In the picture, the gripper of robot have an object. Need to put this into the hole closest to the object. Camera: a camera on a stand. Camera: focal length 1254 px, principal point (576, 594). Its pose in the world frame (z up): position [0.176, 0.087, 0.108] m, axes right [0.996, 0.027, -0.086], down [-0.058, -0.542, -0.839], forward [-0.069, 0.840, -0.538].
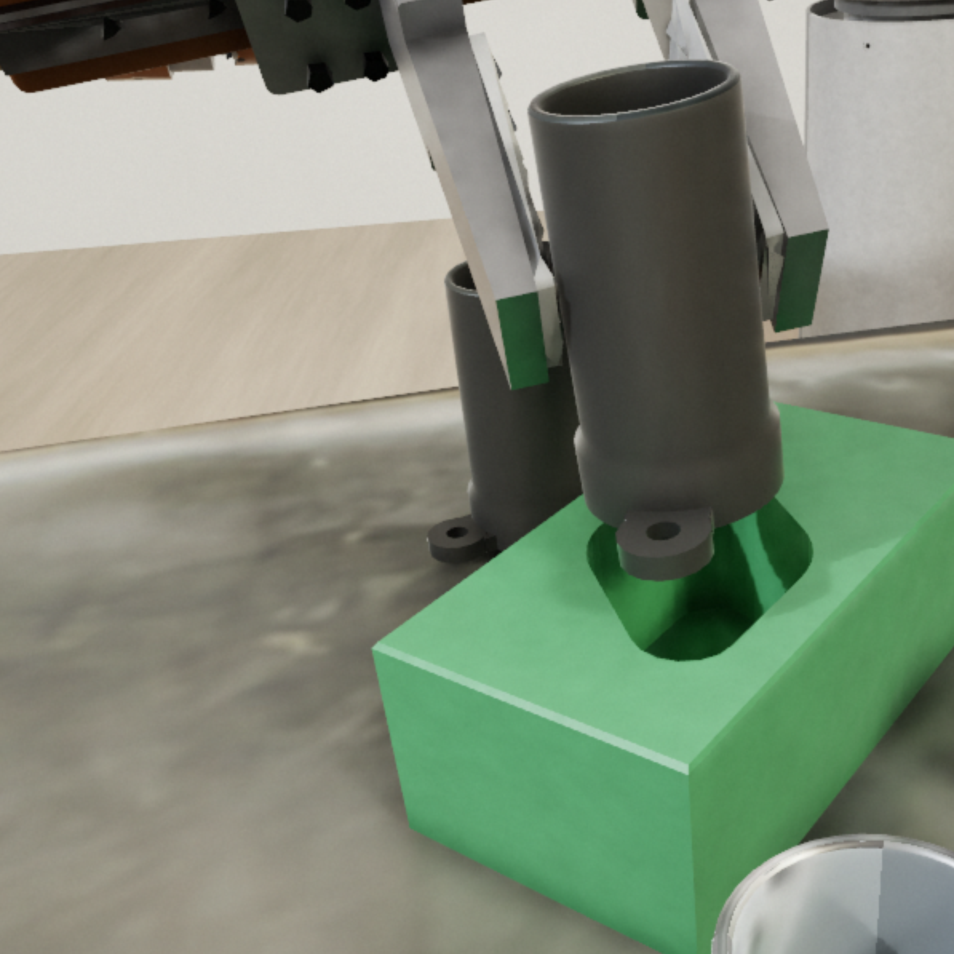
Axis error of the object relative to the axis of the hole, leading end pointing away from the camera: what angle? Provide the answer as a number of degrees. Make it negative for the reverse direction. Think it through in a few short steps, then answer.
If it were straight, the object would be seen about 62° from end-on
It's seen about 61° from end-on
Its rear end leans 62 - 61 = 1° toward the camera, so its leading end points away from the camera
=> +1

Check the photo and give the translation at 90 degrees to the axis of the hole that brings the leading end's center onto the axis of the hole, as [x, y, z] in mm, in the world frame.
[1.5, 0.6, 0.0]

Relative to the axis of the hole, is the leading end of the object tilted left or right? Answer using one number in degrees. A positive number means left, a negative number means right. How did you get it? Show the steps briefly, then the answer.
Leading end at (683, 481)
30 mm back along its center line: (651, 233)
If it were straight, that would be at (671, 229)
The difference has a component of 20.4 px left
At about 9.51 px/mm, that's 20.4 / 9.51 = 2.1 mm
Its rear end leans asin(2.1 / 30) = 4° that way, so its leading end points right
=> -4

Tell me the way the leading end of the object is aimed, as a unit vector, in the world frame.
[0.07, 0.03, -1.00]

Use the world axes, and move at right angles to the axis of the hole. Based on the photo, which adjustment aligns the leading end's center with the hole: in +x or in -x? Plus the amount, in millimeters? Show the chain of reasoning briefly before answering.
Move right ≈ 1.5 mm, along [1.00, -0.03, 0.00]
Move away from the camera ≈ 0.6 mm, along [0.03, 1.00, 0.00]
x: 1.5 × 1.0 + 0.6 × 0.03 = 1.5 mm
=> +x, 1.5 mm

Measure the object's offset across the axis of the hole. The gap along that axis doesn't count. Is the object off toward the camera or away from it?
toward

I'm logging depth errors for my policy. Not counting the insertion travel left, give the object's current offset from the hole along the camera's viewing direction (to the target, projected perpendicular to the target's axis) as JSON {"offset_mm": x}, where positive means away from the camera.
{"offset_mm": -0.6}

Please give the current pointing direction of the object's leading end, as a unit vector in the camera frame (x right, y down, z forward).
[0.16, 0.82, 0.55]

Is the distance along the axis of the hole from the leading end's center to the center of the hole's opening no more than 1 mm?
No

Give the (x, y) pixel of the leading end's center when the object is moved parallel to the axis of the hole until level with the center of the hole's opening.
(686, 551)
